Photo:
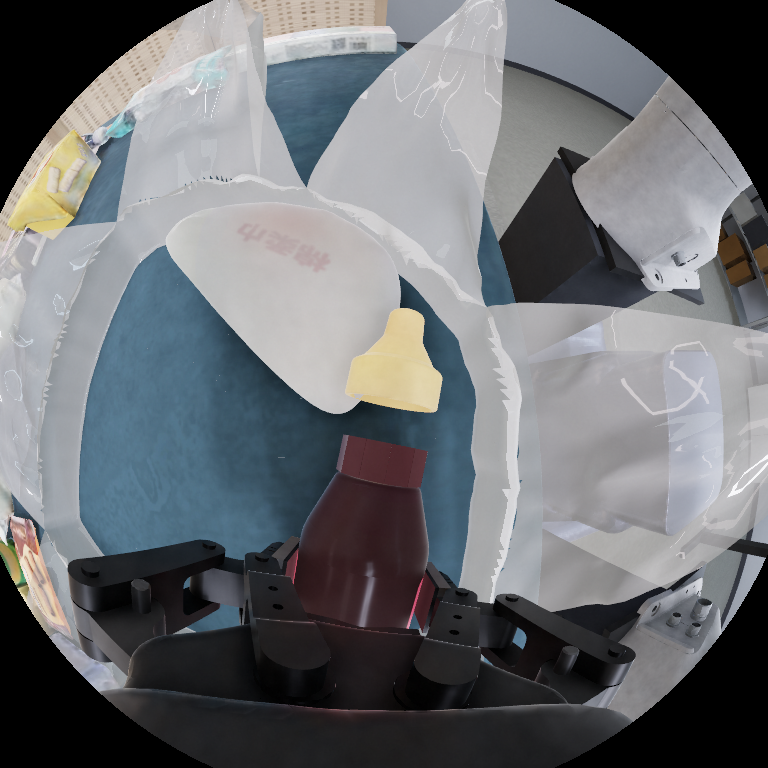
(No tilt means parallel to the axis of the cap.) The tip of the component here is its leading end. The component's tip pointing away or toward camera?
away
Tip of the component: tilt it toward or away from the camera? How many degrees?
Toward, 3°
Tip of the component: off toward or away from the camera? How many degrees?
Away, 3°
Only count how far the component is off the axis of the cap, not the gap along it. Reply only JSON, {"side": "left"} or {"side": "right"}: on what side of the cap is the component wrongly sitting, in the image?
{"side": "right"}
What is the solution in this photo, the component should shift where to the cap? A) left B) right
A
